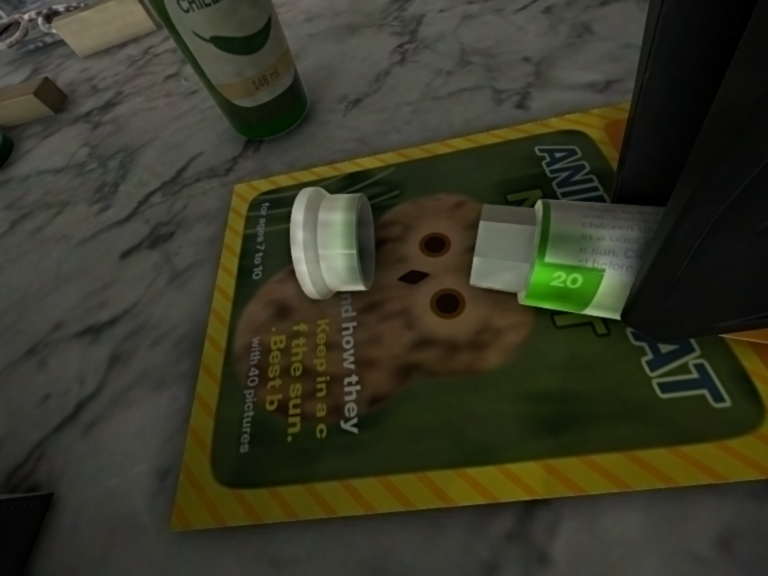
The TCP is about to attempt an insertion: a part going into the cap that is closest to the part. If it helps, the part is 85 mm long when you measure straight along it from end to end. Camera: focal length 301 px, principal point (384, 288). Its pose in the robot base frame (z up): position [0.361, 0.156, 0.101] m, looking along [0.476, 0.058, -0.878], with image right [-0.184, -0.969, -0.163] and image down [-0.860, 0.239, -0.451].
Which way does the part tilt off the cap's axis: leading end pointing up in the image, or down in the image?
Up
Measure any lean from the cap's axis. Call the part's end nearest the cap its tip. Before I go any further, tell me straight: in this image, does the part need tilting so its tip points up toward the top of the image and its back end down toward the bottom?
No
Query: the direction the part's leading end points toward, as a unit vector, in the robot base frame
[0.45, 0.89, -0.03]
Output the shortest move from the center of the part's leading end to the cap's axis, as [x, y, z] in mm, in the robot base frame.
[2.0, -0.5, 1.1]
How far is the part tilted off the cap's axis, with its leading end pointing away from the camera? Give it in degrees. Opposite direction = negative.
10.1
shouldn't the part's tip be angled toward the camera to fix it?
yes
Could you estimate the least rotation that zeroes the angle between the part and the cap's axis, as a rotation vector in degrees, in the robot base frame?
[3, -1, 13]
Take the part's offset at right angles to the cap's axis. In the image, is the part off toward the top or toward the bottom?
Bottom
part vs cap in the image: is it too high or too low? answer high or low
low
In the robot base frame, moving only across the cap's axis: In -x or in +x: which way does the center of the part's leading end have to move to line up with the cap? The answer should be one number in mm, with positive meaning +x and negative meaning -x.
2.0
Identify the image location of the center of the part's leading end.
(476, 246)
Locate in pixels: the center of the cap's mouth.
(367, 242)
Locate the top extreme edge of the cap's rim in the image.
(365, 199)
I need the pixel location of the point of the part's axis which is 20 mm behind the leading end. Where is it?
(552, 255)
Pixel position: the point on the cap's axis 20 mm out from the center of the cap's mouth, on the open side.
(433, 240)
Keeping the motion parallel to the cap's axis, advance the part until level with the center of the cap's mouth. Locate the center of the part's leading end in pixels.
(367, 250)
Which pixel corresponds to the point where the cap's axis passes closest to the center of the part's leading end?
(475, 238)
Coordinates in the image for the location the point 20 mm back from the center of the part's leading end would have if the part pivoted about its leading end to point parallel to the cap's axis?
(549, 244)
